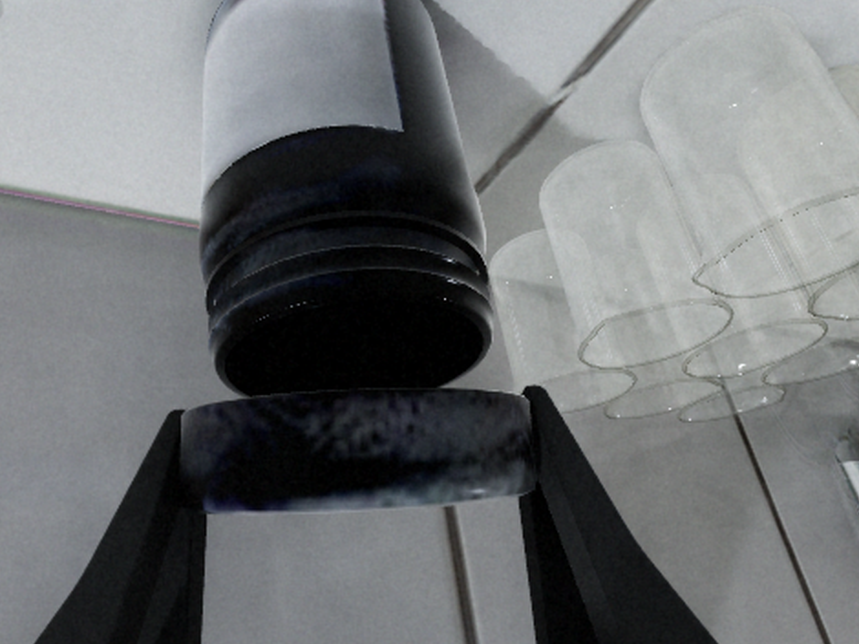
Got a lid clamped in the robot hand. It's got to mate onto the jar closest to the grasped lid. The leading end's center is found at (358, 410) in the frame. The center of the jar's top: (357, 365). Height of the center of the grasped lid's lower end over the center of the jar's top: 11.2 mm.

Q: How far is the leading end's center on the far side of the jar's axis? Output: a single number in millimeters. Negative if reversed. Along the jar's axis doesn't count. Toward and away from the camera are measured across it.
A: -4

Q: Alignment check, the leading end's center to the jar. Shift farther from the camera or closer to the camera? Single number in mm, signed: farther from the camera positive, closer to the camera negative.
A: 4

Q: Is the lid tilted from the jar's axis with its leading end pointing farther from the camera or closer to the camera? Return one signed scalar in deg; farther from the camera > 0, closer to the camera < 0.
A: -14

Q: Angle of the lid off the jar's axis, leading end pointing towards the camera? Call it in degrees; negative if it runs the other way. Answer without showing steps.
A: 14
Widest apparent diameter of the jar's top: 280 px
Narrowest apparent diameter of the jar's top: 114 px
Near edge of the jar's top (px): (349, 294)
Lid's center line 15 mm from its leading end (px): (361, 489)
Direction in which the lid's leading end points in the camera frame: [-0.05, -0.98, 0.21]
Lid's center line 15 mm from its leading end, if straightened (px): (366, 487)
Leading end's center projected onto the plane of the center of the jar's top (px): (352, 358)
